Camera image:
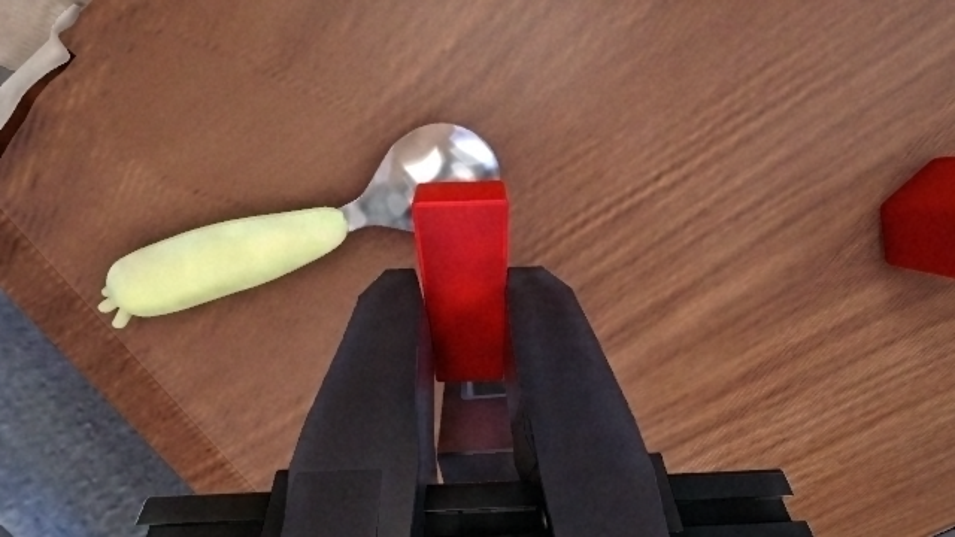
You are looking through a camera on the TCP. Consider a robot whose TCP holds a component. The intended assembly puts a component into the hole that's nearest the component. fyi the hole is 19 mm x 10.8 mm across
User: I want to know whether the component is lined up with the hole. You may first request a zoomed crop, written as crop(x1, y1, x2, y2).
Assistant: crop(330, 110, 640, 420)
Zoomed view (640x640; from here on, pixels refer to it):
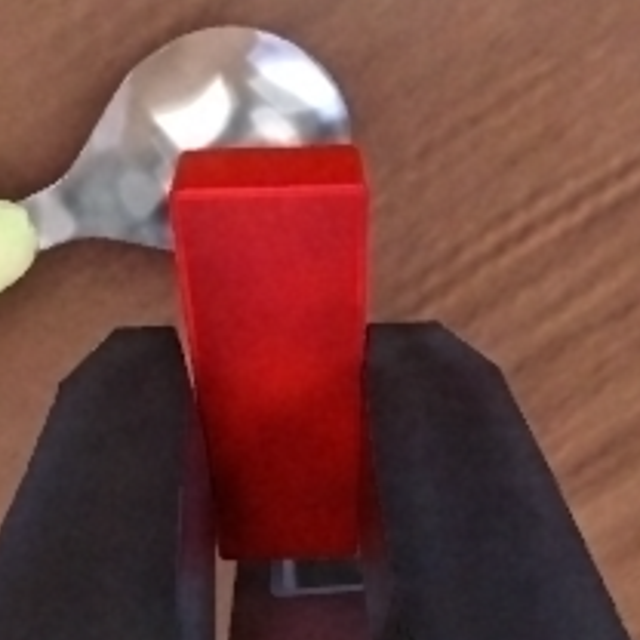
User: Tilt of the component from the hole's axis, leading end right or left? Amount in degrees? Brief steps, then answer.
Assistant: Leading end at [288, 533]
30 mm back along its center line: [278, 339]
If it were straight, that would be at [253, 321]
The difference has a component of 23.7 px right
At about 9.91 px/mm, that's 23.7 / 9.91 = 2.4 mm
Its tail end leans asin(2.4 / 30) = 5° that way, so its leading end points left
=> 5° left
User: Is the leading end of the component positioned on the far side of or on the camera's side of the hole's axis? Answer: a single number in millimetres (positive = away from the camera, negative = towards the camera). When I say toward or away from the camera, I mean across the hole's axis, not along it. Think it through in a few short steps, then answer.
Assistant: Leading end at [288, 533], hole at [360, 549]
Gap along the axis ≈ 3.7 mm
Pushed straight in, it lands at [292, 554]
Its miss has a component of 4.3 px away from the camera
Scale that way ≈ 6.06 px/mm
Offset = 4.3 / 6.06 = 0.7 mm
=> 0.7
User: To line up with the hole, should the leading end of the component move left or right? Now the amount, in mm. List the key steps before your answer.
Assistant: Leading end at [288, 533], hole at [360, 549]
Gap along the axis ≈ 3.7 mm
Pushed straight in, it lands at [292, 554]
Its miss has a component of 68.0 px left
Scale that way ≈ 8.04 px/mm
Offset = 68.0 / 8.04 = 8.5 mm
=> 8.5 mm right
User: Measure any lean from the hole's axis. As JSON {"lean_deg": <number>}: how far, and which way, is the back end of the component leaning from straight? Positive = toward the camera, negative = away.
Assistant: {"lean_deg": 7}
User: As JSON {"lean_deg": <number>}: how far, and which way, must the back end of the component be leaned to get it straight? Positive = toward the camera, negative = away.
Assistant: {"lean_deg": -7}
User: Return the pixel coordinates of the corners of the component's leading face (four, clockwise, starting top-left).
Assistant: [222, 507], [354, 504], [359, 560], [218, 564]
